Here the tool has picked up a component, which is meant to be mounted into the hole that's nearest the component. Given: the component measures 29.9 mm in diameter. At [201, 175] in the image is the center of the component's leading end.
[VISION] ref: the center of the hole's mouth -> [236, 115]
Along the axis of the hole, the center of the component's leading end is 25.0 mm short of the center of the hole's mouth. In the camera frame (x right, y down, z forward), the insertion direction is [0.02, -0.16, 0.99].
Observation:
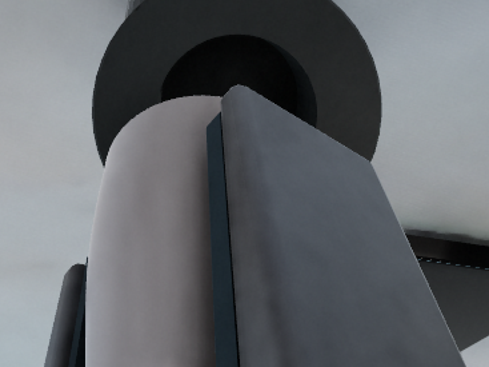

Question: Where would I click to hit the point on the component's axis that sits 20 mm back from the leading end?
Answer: [203, 277]
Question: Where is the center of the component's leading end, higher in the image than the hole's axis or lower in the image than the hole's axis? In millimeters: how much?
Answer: 5.1 mm lower
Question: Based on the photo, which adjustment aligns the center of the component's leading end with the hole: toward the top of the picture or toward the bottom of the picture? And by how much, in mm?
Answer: 5.1 mm up
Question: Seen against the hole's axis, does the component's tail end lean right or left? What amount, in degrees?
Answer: 0 deg
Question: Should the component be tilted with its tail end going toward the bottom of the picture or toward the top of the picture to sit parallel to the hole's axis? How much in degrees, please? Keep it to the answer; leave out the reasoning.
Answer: 24 deg up
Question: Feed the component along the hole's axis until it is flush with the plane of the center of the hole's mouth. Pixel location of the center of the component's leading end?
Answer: [199, 141]
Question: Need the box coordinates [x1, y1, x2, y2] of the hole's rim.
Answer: [156, 34, 317, 193]
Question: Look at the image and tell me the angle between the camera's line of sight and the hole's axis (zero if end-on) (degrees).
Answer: 11
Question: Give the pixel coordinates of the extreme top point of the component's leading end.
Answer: [202, 93]
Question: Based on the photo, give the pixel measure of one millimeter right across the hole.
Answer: 5.2
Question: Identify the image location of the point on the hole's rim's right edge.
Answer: [317, 115]
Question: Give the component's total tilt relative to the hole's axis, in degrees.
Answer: 24
